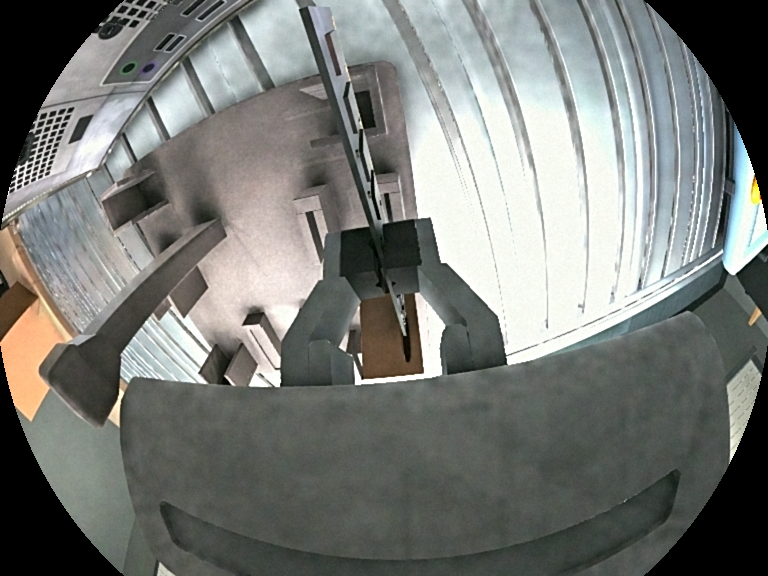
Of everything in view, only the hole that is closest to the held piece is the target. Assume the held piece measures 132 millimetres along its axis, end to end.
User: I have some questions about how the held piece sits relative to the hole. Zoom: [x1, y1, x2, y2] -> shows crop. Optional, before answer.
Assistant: [230, 120, 530, 420]
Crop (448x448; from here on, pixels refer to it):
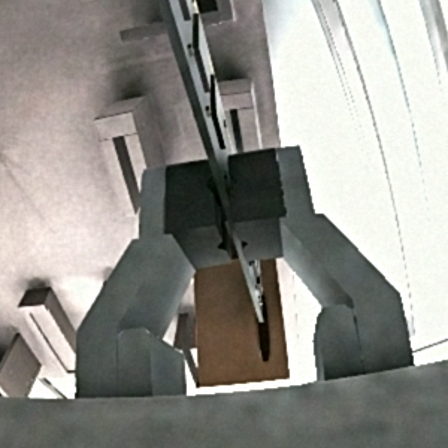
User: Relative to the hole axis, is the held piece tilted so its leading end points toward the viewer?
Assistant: Yes
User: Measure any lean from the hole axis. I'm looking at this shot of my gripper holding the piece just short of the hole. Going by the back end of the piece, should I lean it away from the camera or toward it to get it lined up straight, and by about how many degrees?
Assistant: Toward the camera, 5°
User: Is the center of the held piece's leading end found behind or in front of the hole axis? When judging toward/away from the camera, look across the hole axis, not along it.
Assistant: Behind
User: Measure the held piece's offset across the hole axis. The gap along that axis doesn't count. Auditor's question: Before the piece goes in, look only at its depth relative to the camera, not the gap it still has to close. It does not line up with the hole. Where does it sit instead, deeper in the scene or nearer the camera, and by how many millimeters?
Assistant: Deeper in the scene, 12 mm
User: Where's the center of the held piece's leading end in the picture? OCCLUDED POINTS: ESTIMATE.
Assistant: x=257, y=282
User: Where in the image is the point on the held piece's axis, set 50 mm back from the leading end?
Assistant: x=234, y=198
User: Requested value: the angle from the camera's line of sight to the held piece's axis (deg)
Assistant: 26°
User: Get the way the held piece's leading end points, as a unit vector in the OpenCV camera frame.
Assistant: [0.18, 0.49, 0.85]
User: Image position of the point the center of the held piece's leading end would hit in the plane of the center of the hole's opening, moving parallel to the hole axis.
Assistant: x=258, y=285
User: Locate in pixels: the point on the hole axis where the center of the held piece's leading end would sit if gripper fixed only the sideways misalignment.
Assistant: x=260, y=315
